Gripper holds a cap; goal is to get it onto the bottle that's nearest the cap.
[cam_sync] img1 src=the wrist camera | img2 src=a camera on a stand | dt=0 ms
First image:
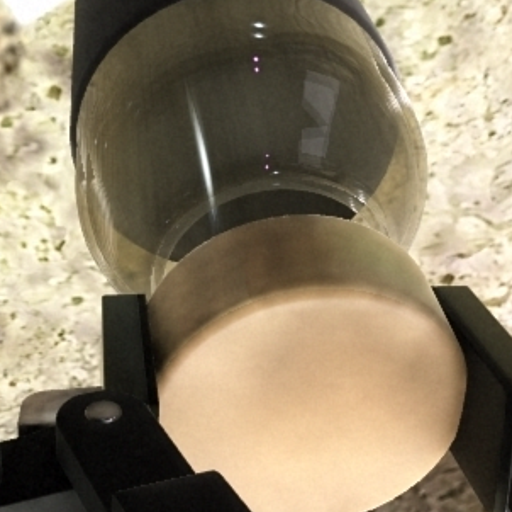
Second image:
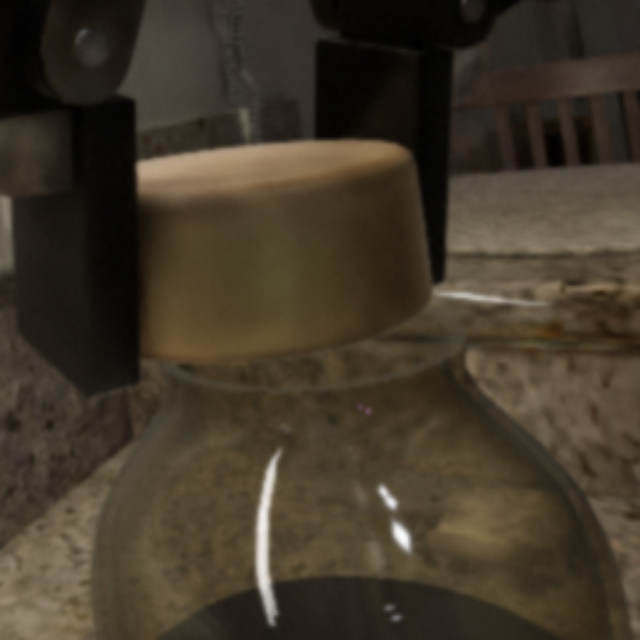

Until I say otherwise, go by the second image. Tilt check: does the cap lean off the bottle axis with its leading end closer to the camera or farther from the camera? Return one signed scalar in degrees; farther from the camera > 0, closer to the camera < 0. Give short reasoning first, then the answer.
If it were straight, the cap would be seen about 76° from end-on
It's seen about 74° from end-on
Its rear end leans 76 - 74 = 2° closer to the camera, so its leading end points farther from the camera
Answer: 2

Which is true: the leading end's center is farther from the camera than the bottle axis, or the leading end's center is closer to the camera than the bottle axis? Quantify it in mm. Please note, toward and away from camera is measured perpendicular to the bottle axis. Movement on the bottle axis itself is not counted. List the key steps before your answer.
The second image: leading end at (249, 308), bottle at (304, 338)
The first image: leading end at (284, 334), bottle at (272, 283)
Let g be the gap along the axis, d the offset away from the second image's camera, and s the offset to the right in the second image
s ≈ -6.8 mm
In the second image it looks 4.6 mm out along the axis: 0.96 g + 0.28 d + 0.01 s = 4.6
In the first image it looks -0.2 mm across the axis (right is positive): -0.8 d - 0.6 s = -0.2
Solving: g = 3.3 mm, d = 5.4 mm
Answer: Farther, 5.4 mm

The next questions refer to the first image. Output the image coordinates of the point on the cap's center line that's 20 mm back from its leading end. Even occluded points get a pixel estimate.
(306, 416)

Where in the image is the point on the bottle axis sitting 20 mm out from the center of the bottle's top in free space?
(292, 363)

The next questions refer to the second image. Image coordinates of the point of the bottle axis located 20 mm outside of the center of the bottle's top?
(282, 192)

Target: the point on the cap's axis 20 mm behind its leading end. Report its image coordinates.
(230, 171)

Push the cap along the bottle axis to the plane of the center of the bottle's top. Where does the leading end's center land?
(253, 331)

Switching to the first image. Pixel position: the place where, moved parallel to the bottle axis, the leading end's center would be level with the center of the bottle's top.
(281, 322)
